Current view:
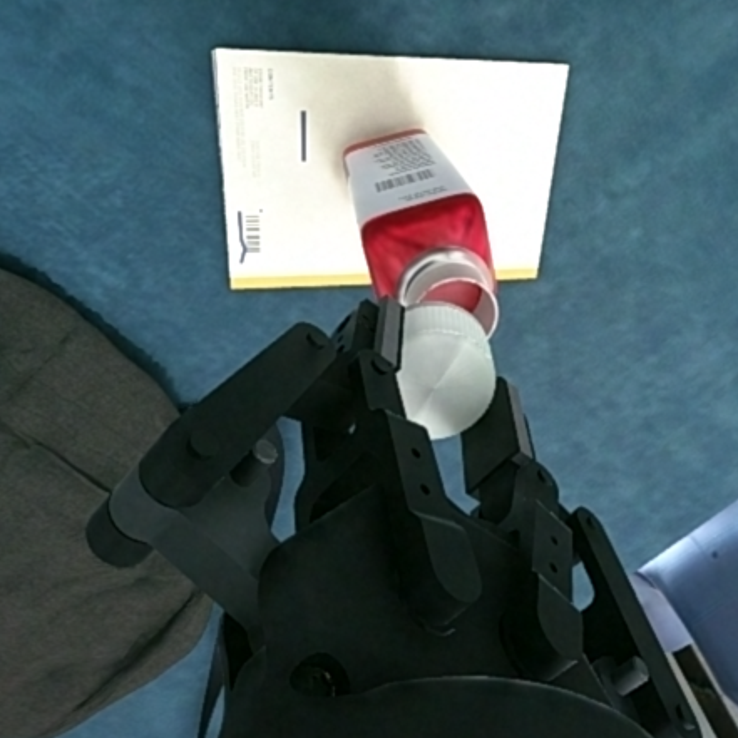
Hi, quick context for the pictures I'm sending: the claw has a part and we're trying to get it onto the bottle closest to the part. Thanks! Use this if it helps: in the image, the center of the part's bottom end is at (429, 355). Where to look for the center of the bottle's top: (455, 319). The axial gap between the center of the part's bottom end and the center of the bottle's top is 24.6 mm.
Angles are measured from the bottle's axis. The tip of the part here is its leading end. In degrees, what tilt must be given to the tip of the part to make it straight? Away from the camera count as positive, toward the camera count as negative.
-5°

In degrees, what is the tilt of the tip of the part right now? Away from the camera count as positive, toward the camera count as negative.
+5°

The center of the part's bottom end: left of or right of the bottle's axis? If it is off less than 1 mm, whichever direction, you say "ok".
Left

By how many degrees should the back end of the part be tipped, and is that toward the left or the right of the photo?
4°, toward the right.

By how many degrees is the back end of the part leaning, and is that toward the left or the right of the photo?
4°, toward the left.

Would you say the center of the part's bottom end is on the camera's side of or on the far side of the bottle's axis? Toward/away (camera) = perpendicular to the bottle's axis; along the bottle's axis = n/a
Camera's side

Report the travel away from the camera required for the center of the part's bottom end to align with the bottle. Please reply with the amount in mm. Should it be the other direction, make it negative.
+5

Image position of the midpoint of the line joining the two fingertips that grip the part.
(433, 369)

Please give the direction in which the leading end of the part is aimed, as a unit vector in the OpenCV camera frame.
[-0.13, -0.37, 0.92]

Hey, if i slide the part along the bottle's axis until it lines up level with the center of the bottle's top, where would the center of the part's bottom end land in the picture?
(418, 320)
